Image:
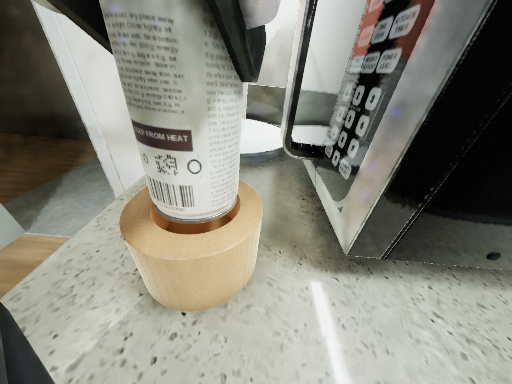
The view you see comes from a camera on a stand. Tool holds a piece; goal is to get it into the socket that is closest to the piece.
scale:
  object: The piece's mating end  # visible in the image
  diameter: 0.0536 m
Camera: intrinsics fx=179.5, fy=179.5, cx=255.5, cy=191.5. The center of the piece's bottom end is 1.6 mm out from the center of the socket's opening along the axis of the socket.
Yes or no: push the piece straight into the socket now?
No. Shift the piece 3 mm nearer to the camera. Then push it straight in.
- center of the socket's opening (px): [198, 202]
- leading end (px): [198, 197]
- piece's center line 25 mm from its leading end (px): [194, 163]
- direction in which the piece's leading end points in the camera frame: [-0.10, 0.84, 0.54]
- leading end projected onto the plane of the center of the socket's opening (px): [198, 199]
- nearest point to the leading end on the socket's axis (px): [197, 200]
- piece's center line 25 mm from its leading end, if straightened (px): [194, 164]
